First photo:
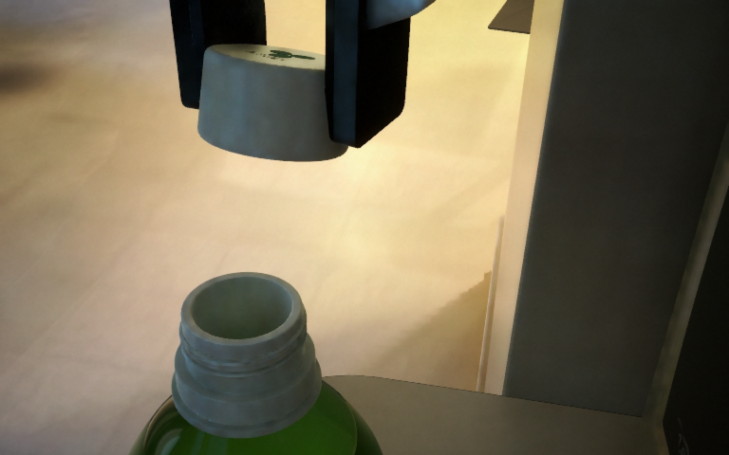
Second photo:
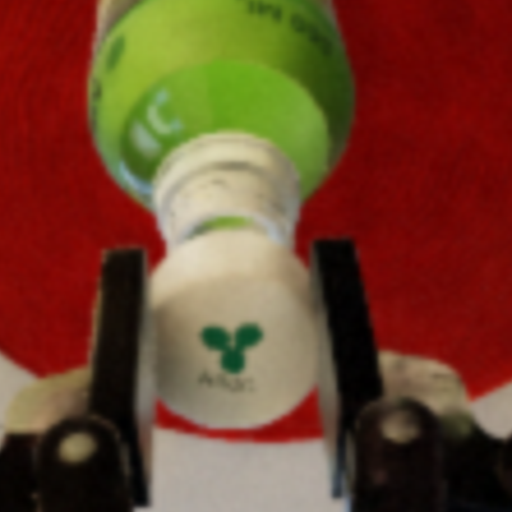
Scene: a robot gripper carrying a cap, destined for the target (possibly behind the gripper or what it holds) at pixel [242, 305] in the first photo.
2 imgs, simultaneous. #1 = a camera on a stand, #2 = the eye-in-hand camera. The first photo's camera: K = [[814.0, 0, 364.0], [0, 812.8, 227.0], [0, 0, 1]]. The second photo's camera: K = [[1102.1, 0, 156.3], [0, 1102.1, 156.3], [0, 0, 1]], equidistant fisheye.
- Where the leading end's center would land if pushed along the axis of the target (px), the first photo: (278, 269)
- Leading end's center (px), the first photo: (273, 142)
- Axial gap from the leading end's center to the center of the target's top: 30.9 mm
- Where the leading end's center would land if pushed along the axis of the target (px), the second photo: (224, 199)
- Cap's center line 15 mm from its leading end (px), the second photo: (232, 349)
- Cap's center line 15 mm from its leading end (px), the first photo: (281, 67)
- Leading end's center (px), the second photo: (230, 306)

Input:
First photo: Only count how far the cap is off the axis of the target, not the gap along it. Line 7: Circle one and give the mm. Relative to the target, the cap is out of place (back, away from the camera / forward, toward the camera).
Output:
Back, away from the camera, 12.3 mm

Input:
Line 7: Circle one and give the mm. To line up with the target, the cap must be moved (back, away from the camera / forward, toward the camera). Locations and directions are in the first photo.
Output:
Forward, toward the camera, 12.3 mm
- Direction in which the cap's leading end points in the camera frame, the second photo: [0.04, -0.33, 0.94]

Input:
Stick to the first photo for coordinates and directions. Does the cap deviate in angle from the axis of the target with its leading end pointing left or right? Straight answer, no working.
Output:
Left

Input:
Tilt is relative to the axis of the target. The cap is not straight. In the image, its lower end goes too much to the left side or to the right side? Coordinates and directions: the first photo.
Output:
left
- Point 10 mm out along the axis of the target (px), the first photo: (239, 266)
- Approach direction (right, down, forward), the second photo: [0.02, -0.57, 0.82]
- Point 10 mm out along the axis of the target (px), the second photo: (232, 289)

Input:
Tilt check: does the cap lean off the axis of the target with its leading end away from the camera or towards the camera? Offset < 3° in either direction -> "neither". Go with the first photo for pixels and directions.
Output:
Towards

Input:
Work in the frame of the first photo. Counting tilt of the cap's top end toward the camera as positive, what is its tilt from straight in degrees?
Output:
-13°
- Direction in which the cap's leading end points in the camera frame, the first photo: [-0.14, 0.94, 0.31]
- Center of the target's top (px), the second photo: (230, 256)
